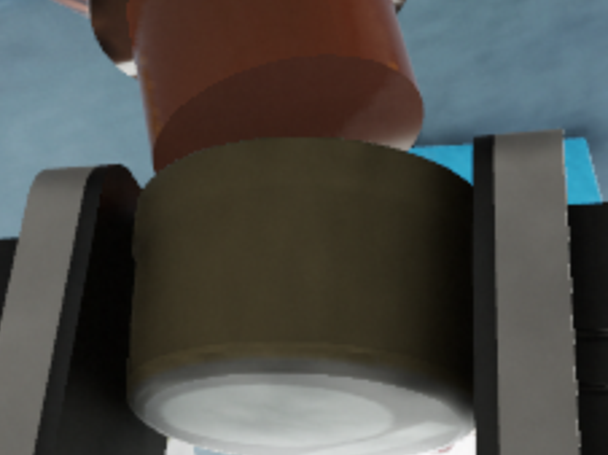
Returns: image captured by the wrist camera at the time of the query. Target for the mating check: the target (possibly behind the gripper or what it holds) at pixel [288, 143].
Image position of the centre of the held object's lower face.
(312, 223)

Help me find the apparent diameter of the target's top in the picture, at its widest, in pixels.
279 px

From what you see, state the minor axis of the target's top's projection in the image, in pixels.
151 px

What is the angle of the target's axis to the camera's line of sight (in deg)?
57.5 deg

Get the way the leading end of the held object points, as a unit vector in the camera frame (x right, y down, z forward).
[0.06, -0.92, 0.39]

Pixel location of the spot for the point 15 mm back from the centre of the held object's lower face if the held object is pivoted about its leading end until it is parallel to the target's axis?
(350, 380)

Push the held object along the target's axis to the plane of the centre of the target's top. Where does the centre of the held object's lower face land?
(292, 142)

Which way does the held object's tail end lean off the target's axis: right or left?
left

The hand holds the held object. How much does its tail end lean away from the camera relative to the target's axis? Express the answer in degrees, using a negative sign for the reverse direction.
+1.8

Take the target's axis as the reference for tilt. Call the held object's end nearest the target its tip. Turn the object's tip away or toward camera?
away

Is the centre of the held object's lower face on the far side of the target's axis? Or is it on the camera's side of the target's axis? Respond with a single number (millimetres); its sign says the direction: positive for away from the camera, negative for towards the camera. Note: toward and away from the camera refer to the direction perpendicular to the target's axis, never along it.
0

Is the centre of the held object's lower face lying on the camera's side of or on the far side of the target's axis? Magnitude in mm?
0 mm

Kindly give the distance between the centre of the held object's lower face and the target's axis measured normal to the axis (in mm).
0 mm
